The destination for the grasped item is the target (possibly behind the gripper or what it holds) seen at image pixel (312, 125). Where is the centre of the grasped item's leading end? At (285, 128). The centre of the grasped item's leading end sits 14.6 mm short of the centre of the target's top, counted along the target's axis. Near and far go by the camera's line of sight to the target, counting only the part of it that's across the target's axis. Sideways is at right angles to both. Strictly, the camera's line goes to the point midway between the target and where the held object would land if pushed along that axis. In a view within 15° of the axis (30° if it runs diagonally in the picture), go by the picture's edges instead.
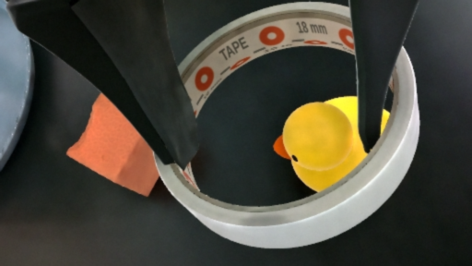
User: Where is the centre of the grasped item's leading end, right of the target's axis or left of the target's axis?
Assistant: left
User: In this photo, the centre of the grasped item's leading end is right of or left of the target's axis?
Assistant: left
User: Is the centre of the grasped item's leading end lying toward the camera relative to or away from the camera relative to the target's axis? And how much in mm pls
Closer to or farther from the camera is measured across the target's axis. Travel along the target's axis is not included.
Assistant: toward, 1.8 mm
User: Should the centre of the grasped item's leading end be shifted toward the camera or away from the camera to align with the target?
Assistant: away
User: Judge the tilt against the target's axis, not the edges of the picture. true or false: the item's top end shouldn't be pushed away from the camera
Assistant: true
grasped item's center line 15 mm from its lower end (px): (273, 103)
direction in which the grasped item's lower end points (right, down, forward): [0.36, 0.53, 0.77]
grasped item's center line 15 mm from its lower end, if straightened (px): (275, 112)
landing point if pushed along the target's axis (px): (294, 140)
